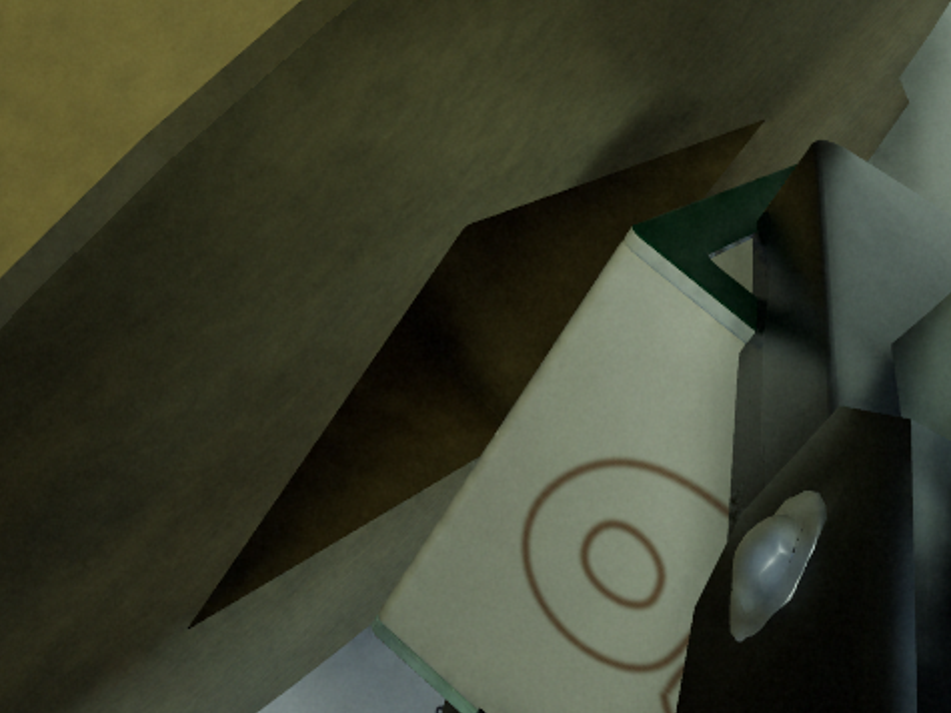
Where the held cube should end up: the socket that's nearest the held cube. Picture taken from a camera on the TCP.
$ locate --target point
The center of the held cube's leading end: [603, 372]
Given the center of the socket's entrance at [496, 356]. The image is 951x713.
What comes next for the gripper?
Swing the held cube's tail end 6° left, pivoting on its leading end. Twist it 7° counterclockwise, as seen from its tail end. Shift the held cube 4.1 mm left and 2.9 mm closer to the camera. Then guide it straight in.
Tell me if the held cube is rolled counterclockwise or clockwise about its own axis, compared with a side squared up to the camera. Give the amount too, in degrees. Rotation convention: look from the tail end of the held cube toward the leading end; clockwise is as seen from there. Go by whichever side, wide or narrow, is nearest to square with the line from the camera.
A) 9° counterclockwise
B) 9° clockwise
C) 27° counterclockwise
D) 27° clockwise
C
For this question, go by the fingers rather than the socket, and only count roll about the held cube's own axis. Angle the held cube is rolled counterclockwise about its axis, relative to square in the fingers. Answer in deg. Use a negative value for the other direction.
-1
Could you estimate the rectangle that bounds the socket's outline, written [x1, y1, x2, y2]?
[185, 118, 766, 631]
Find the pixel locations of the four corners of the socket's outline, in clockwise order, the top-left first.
[465, 225], [766, 118], [515, 435], [185, 631]
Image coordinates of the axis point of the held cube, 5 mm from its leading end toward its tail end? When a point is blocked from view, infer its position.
[663, 422]
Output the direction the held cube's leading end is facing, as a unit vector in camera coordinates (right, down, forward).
[-0.77, -0.62, 0.18]
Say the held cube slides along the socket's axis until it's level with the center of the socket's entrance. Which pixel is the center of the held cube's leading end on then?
[551, 319]
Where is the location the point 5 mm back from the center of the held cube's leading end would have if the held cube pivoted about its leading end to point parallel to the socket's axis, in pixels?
[657, 428]
